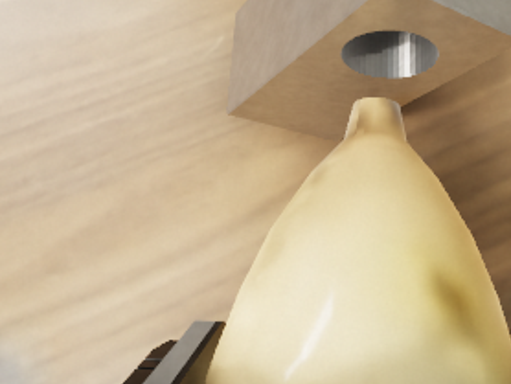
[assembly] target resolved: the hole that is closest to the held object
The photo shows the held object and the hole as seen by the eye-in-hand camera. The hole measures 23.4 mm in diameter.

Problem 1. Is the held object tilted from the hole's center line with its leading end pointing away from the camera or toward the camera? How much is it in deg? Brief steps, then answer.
If it were straight, the held object would be seen about 66° from end-on
It's seen about 66° from end-on
Its rear end leans 66 - 66 = 0°
Answer: 0°

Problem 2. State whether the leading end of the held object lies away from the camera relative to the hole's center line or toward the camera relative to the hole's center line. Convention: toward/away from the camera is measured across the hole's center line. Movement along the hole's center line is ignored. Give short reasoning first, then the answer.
Leading end at (376, 103), hole at (389, 56)
Gap along the axis ≈ 6.8 mm
Pushed straight in, it lands at (377, 79)
Its miss has a component of 23.3 px away from the camera
Scale that way ≈ 1.88 px/mm
Offset = 23.3 / 1.88 = 12.4 mm
Answer: away

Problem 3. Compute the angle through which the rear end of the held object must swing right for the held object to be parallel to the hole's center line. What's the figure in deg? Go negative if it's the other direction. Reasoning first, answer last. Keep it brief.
Leading end at (376, 103)
50 mm back along its center line: (369, 301)
If it were straight, that would be at (374, 301)
The difference has a component of 4.6 px left
At about 4.31 px/mm, that's 4.6 / 4.31 = 1.1 mm
Its rear end leans asin(1.1 / 50) = 1° that way, so its leading end points right
Answer: 1
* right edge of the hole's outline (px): (438, 56)
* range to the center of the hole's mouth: 14.7 cm
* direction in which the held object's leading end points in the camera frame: [0.03, -0.96, 0.29]
